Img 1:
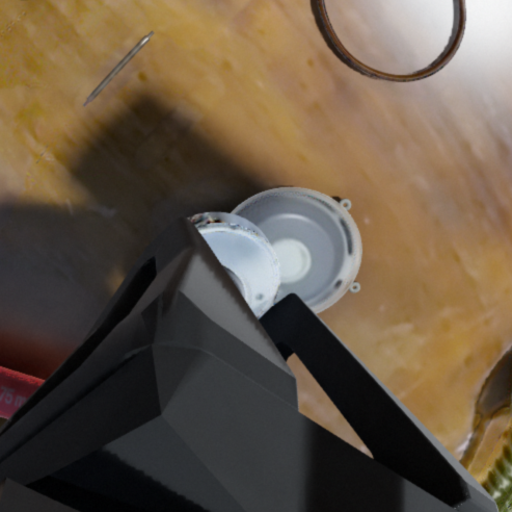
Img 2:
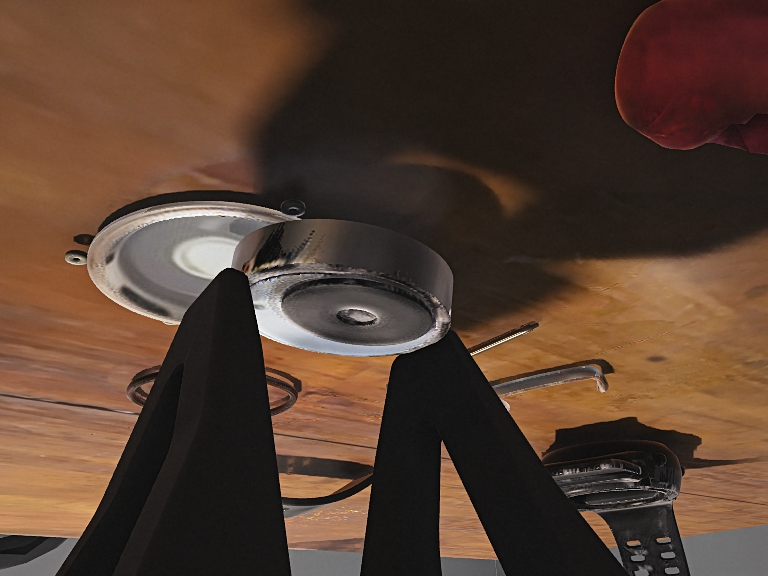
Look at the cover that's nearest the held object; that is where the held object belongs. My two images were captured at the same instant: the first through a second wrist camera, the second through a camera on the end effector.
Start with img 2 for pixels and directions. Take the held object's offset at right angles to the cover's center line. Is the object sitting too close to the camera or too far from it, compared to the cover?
Too close
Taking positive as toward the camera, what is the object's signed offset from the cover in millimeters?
+6 mm
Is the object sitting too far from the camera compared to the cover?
No
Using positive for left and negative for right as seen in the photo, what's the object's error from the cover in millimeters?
-20 mm
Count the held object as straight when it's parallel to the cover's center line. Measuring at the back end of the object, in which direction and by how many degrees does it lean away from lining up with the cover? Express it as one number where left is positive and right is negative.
+8°
